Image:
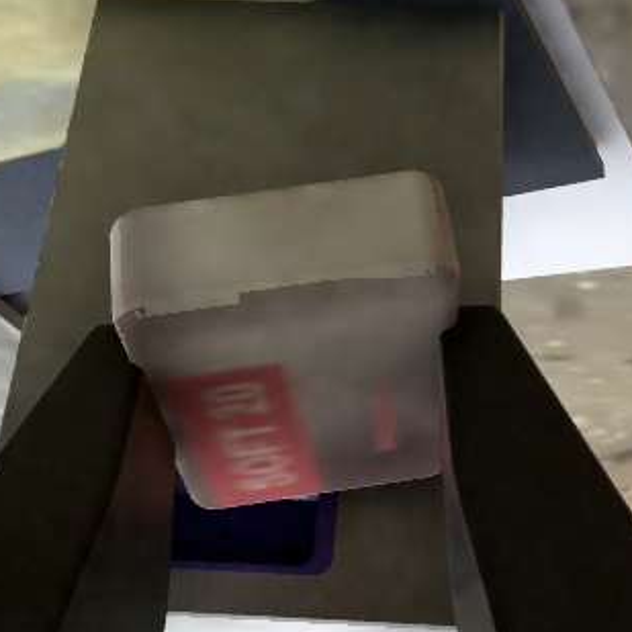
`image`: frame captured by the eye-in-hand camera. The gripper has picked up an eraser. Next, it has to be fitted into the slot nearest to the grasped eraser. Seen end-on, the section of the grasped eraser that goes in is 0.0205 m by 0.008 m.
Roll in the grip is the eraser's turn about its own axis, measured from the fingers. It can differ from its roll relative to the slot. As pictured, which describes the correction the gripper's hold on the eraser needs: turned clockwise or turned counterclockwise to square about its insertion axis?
It needs to be turned clockwise.

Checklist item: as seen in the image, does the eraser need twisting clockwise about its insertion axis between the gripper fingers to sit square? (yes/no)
Yes

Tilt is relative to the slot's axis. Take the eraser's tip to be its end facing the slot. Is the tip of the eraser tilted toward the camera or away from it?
toward

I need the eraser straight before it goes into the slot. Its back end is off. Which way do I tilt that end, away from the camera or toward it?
Toward the camera.

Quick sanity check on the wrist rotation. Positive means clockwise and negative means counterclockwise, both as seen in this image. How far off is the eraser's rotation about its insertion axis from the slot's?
-12°

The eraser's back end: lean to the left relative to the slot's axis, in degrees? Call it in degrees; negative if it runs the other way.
0

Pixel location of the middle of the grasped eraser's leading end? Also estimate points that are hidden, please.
(318, 449)

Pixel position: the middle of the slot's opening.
(188, 506)

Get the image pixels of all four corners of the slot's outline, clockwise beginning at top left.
(71, 449), (320, 461), (311, 566), (50, 553)

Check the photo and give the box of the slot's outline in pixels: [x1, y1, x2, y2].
[50, 449, 320, 566]

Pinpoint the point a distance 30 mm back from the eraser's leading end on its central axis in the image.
(282, 251)

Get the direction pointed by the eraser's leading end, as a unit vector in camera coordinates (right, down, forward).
[0.02, 0.57, 0.82]

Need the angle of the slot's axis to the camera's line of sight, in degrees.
20 deg

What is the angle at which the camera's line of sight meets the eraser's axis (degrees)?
24 deg

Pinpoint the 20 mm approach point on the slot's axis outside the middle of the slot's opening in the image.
(147, 415)

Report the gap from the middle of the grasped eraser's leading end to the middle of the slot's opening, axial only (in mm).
6.9 mm

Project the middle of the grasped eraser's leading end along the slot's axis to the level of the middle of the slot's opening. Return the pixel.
(323, 479)
